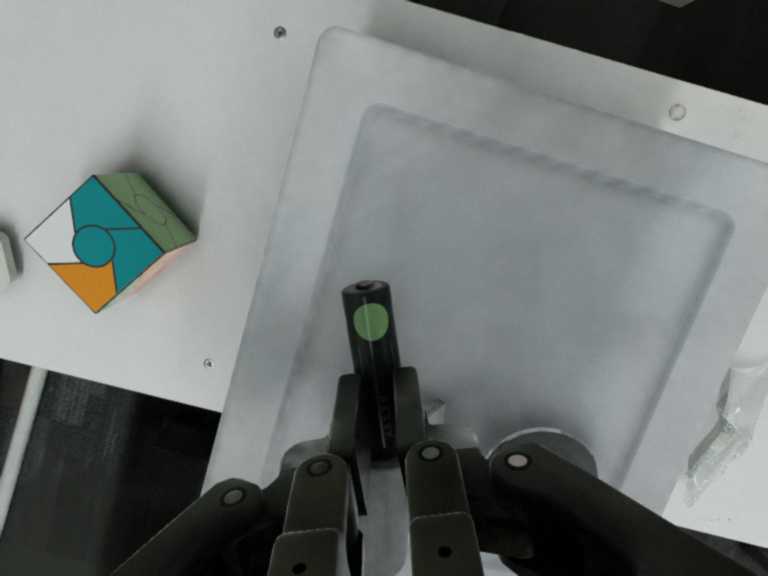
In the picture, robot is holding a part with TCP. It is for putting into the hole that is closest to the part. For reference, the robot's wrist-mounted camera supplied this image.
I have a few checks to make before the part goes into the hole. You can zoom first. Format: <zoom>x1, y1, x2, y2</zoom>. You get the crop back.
<zoom>270, 290, 490, 510</zoom>
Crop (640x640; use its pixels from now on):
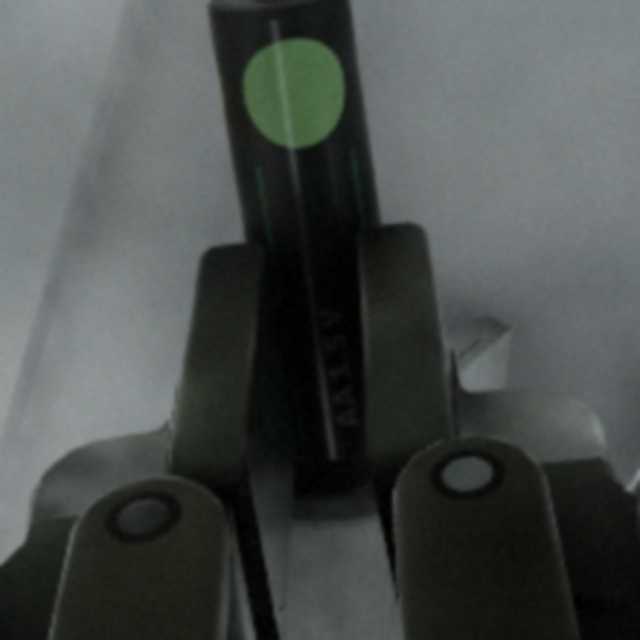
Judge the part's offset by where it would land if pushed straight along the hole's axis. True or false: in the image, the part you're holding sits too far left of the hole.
False
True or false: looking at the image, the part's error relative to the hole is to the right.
True
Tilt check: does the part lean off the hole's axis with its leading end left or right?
Right
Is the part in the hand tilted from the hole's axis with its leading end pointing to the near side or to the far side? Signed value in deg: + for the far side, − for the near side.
+4
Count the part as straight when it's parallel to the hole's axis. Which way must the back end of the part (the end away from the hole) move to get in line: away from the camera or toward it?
Away from the camera
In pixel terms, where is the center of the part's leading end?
(344, 431)
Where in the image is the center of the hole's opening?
(308, 458)
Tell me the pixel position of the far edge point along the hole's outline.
(312, 425)
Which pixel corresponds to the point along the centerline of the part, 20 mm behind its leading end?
(318, 261)
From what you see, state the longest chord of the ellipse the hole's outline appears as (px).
142
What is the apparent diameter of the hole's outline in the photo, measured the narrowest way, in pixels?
70
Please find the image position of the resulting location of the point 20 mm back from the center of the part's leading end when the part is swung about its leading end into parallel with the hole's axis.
(360, 255)
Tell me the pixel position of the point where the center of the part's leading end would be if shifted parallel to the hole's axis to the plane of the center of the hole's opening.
(341, 460)
